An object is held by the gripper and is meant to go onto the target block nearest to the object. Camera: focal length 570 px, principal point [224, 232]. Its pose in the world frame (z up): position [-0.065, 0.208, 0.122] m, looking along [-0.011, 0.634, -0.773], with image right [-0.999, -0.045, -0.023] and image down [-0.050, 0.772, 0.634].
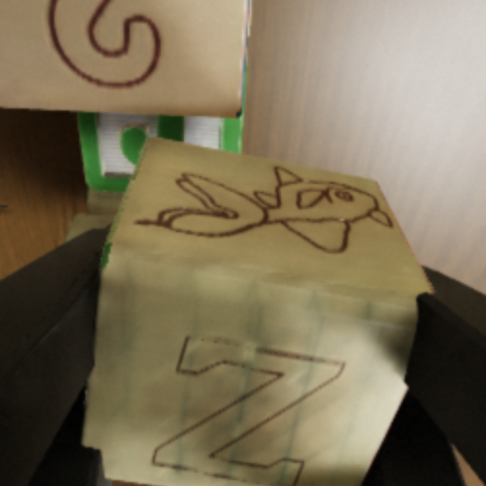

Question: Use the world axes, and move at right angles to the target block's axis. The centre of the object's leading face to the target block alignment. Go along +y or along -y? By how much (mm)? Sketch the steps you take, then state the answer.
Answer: Move right ≈ -14.8 mm, along [-1.00, 0.08, 0.00]
Move farther from the camera ≈ -0.4 mm, along [0.08, 1.00, 0.00]
y: -14.8 × 0.08 + -0.4 × 1.0 = -1.6 mm
Final answer: -y, 1.6 mm
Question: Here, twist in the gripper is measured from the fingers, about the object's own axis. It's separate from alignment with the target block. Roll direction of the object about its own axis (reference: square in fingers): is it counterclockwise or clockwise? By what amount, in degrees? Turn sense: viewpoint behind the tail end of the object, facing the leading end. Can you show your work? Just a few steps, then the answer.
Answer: Across its leading end, its midline runs from [134, 230] to [341, 267]
Square in the fingers, that would run from [134, 244] to [344, 254]
So it's rolled about 9° clockwise
Final answer: clockwise, 9 deg
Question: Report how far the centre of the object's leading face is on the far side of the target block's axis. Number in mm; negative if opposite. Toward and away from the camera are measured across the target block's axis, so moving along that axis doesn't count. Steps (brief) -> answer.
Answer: Leading end at [239, 249], target block at [159, 128]
Gap along the axis ≈ 30.6 mm
Pushed straight on, it lands at [240, 140]
Its miss has a component of 1.8 px farther from the camera
Scale that way ≈ 4.8 px/mm
Offset = 1.8 / 4.8 = 0.4 mm
Final answer: 0.4
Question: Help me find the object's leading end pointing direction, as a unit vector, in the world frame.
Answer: [0.00, 0.18, -0.98]
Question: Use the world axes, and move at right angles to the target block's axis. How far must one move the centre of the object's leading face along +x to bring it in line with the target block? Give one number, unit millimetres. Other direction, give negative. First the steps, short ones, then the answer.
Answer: Move right ≈ -14.8 mm, along [-1.00, 0.08, 0.00]
Move farther from the camera ≈ -0.4 mm, along [0.08, 1.00, 0.00]
x: -14.8 × -1.0 + -0.4 × 0.08 = 14.8 mm
Final answer: 14.8
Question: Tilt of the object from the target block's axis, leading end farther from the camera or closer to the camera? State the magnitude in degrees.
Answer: farther, 10 deg
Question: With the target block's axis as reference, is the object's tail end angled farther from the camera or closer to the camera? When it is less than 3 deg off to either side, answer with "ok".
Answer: closer
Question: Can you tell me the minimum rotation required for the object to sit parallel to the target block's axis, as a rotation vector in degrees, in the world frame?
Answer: [-10, 0, 0]
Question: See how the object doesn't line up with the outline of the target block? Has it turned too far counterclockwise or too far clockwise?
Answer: clockwise
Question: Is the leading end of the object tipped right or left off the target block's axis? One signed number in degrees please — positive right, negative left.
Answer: 1
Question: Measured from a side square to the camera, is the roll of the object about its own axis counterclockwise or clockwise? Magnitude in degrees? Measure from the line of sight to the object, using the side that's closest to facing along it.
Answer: clockwise, 13 deg
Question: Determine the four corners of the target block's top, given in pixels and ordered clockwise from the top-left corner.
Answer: [64, 42], [249, 52], [238, 200], [85, 192]
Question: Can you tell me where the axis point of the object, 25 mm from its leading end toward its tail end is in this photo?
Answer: [240, 372]
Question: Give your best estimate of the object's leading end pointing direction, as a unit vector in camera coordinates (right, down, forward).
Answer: [0.02, -0.49, 0.87]
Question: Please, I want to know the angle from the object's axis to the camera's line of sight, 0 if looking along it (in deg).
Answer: 31 deg
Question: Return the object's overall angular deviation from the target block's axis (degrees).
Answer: 10 deg
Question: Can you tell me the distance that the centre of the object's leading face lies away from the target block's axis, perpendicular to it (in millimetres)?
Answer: 14.8 mm
